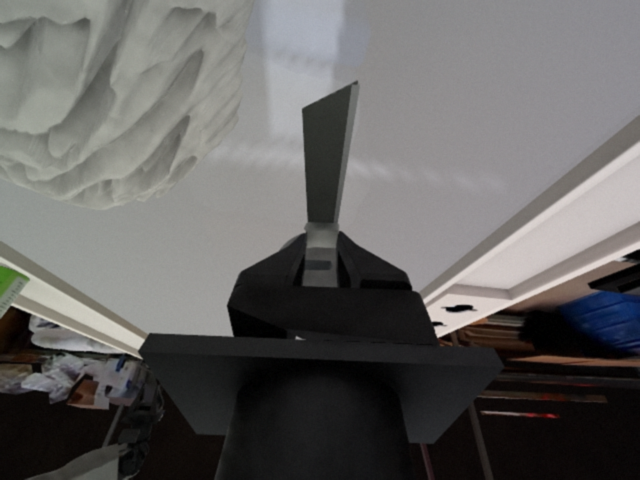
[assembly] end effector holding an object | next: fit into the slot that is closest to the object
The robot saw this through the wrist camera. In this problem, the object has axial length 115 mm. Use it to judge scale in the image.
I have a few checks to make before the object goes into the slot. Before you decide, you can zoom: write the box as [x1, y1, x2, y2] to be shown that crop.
[240, 150, 390, 300]
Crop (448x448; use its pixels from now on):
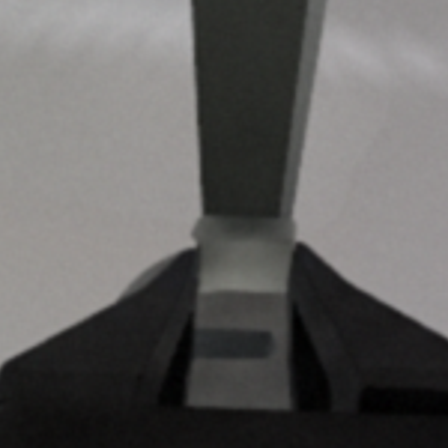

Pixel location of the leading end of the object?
(243, 284)

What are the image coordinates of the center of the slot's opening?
(230, 344)

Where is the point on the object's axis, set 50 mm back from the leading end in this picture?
(250, 166)

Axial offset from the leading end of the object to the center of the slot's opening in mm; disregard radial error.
29.6 mm

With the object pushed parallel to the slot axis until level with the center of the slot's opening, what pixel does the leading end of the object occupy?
(239, 344)

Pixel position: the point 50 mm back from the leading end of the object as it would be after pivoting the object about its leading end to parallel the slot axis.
(253, 135)

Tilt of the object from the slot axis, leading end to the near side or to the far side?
far side

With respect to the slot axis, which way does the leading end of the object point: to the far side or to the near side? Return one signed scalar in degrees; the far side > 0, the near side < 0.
8

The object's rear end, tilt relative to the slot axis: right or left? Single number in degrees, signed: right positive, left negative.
0
